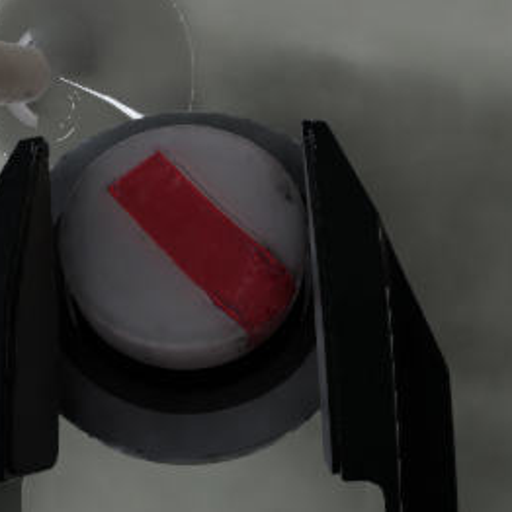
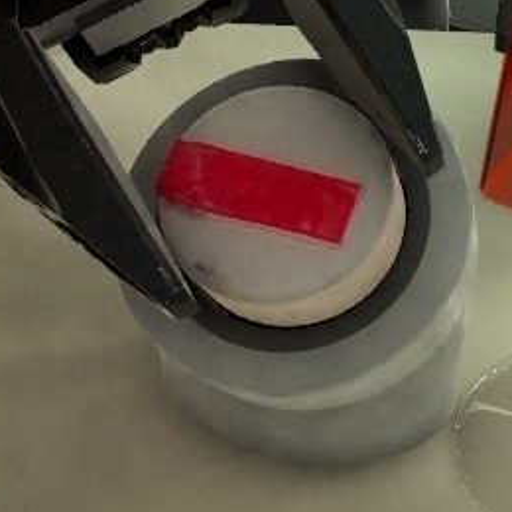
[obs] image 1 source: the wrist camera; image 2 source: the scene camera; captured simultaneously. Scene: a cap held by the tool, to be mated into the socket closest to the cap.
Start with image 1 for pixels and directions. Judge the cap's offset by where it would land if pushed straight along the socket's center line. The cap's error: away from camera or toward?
Away from the camera.
